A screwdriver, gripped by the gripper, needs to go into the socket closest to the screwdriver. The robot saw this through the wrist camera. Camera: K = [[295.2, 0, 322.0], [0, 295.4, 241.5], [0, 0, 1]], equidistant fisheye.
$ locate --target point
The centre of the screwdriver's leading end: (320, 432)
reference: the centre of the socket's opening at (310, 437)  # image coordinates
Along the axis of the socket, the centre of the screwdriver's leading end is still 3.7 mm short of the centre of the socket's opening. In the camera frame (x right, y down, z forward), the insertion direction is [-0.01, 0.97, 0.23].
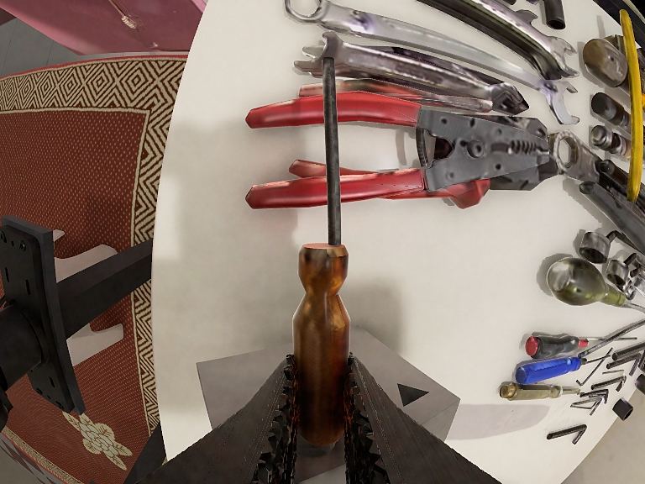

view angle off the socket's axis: 38°
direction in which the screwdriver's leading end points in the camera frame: [-0.01, 0.99, 0.12]
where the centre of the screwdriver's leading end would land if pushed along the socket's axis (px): (320, 438)
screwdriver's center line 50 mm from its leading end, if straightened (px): (321, 311)
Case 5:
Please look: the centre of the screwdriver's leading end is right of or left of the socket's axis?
right
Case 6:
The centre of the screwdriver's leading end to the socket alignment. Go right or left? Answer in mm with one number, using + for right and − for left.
-3.8
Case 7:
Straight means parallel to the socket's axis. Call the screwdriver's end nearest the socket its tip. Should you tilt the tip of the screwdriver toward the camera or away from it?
away
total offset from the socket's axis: 3.8 mm
